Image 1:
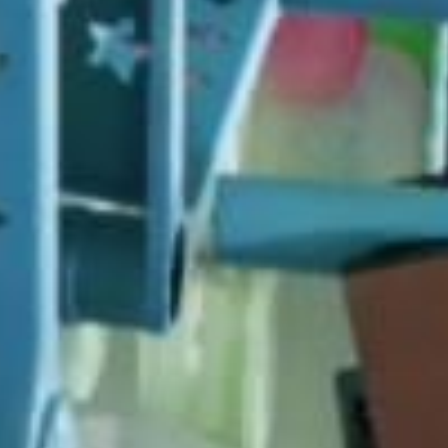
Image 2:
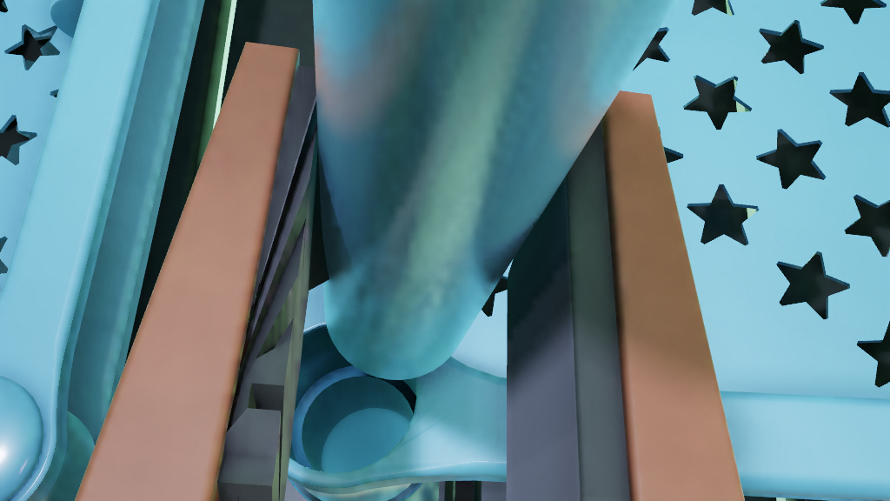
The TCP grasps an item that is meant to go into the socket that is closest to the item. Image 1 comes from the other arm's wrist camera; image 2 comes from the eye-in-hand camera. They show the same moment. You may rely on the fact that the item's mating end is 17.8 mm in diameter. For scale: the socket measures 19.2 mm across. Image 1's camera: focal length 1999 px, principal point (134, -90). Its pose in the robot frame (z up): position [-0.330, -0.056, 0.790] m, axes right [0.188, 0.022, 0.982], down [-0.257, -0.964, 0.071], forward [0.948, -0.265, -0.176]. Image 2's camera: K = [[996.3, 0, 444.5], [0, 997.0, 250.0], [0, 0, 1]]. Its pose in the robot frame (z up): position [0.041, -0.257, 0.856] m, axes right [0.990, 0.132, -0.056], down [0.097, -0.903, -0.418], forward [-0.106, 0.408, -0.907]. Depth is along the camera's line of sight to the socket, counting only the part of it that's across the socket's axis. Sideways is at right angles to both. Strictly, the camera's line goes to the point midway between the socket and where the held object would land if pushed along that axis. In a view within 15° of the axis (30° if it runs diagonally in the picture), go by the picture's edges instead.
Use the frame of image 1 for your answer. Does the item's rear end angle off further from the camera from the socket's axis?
yes
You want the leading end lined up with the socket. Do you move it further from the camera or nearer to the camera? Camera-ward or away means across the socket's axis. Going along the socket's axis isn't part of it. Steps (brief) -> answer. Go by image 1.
Image 1: leading end at (211, 217), socket at (177, 275)
Image 2: leading end at (395, 312), socket at (339, 394)
Let g be the gap along the axis, d the offset away from image 1's camera, and s the offset downward in image 1
s ≈ -11.5 mm
In image 1 it looks 5.4 mm out along the axis: 0.99 g + 0.14 d = 5.4
In image 2 it looks 5.6 mm out along the axis: 0.32 g - 0.83 d - 0.45 s = 5.6
Solving: g = 5.2 mm, d = 1.5 mm
=> nearer
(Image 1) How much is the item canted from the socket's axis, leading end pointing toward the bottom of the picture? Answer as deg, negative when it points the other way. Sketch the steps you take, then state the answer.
Leading end at (211, 217)
30 mm back along its center line: (366, 231)
If it were straight, that would be at (367, 233)
The difference has a component of 2.4 px toward the top of the picture
At about 5.29 px/mm, that's 2.4 / 5.29 = 0.5 mm
Its rear end leans asin(0.5 / 30) = 1° that way, so its leading end points toward the bottom of the picture
=> 1
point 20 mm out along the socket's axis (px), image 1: (281, 286)
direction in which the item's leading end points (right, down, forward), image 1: [-1.00, -0.09, -0.02]
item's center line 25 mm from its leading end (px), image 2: (413, 245)
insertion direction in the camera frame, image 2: [0.06, 0.42, 0.91]
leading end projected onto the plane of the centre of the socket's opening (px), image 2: (399, 327)
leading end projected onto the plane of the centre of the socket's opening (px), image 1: (184, 215)
